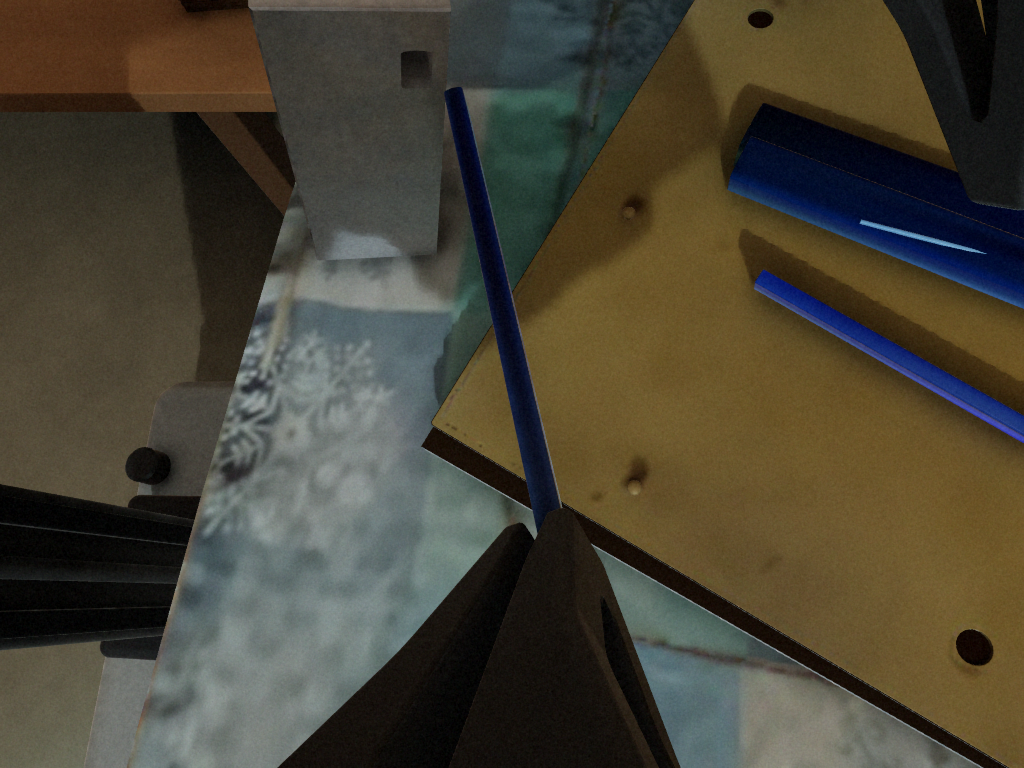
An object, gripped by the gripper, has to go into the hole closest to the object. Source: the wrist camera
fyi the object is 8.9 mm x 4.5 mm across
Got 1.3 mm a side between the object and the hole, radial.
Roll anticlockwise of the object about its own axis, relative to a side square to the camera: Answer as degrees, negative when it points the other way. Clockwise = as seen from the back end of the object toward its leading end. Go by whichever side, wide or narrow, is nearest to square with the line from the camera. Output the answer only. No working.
4
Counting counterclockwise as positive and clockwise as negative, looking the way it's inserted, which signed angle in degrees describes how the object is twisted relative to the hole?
16°
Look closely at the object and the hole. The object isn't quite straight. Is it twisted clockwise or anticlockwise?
anticlockwise
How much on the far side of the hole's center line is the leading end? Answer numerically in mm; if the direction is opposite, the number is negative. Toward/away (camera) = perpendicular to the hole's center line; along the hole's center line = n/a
5
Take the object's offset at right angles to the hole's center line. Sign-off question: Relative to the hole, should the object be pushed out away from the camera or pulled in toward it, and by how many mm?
In toward the camera, 5 mm
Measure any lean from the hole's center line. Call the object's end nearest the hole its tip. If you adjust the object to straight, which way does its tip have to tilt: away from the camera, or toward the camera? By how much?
Toward the camera, 10 degrees
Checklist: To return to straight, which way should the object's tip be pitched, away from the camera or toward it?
The tip should be pitched 10° toward the camera.
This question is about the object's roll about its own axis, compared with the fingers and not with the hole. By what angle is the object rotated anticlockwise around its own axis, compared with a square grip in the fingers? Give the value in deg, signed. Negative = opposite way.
-15
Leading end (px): (456, 102)
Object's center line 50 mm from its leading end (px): (494, 269)
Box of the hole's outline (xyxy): [400, 50, 432, 88]
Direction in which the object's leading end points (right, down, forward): [-0.19, -0.86, 0.47]
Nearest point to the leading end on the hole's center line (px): (419, 91)
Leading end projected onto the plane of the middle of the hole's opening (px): (453, 82)
